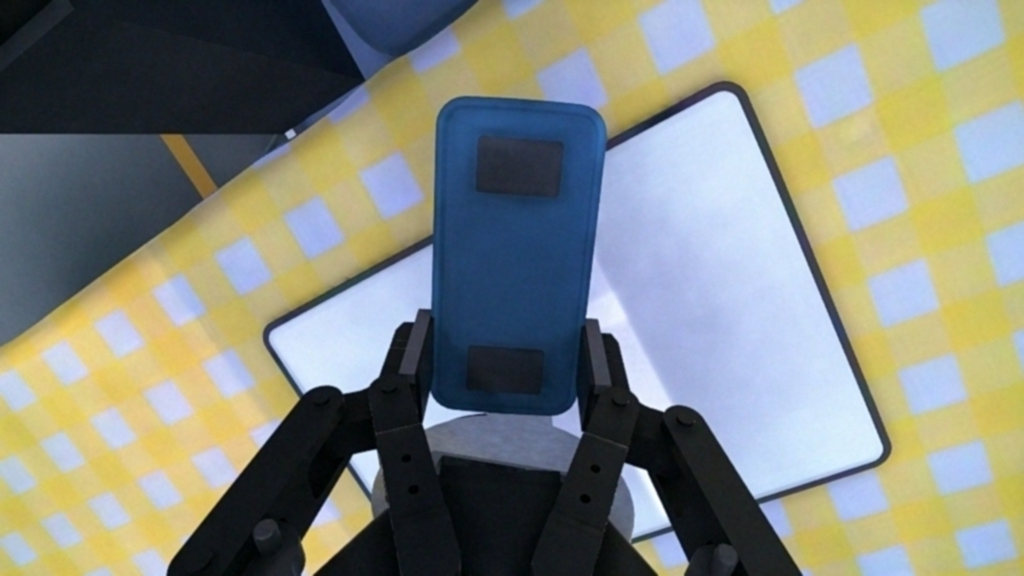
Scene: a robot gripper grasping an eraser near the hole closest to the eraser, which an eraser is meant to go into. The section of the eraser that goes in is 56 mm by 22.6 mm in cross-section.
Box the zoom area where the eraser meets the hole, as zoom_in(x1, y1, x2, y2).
zoom_in(230, 6, 800, 576)
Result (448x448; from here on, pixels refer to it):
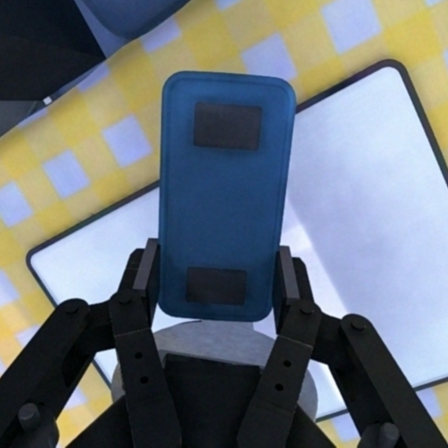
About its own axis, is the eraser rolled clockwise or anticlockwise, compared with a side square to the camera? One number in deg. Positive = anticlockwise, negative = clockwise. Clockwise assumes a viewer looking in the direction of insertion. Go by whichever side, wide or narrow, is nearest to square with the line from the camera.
1
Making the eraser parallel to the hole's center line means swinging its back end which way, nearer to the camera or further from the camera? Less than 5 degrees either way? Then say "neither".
neither
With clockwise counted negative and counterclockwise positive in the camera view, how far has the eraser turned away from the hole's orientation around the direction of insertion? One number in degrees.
+8°
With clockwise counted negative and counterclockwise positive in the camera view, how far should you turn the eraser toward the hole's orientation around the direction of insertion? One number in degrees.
-8°
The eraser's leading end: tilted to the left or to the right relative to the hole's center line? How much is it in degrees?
right, 1 degree
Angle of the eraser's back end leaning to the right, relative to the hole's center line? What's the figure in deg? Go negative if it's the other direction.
-1
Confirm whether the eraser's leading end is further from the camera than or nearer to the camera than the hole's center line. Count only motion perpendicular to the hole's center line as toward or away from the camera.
further
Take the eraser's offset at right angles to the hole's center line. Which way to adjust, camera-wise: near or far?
Near.
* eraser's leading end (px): (213, 310)
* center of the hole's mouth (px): (215, 376)
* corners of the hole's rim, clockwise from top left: (165, 352), (274, 370), (273, 403), (152, 382)
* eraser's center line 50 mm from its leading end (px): (220, 215)
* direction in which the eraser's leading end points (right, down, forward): [-0.07, 0.96, 0.28]
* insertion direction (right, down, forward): [-0.09, 0.95, 0.30]
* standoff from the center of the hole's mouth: 0.0255 m
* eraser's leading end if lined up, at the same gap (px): (220, 330)
